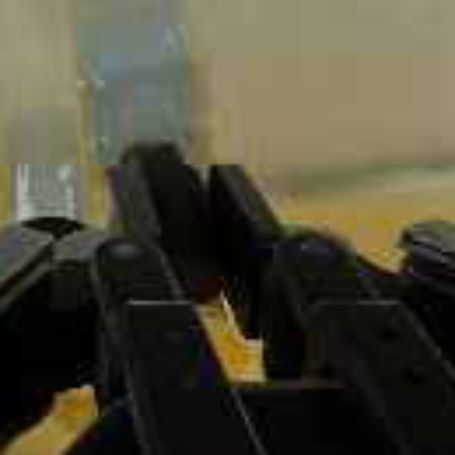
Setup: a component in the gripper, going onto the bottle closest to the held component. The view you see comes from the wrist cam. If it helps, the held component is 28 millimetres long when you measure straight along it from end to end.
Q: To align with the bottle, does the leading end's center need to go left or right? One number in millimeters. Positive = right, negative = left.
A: 0.4
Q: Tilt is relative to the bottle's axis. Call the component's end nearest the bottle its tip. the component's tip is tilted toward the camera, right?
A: yes
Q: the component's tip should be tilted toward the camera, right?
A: no
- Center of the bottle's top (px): [151, 129]
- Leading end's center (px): [163, 190]
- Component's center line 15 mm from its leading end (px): [173, 239]
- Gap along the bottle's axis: 21.8 mm
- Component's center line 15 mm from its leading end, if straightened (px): [173, 236]
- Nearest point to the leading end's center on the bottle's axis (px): [164, 185]
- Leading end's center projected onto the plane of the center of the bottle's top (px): [151, 134]
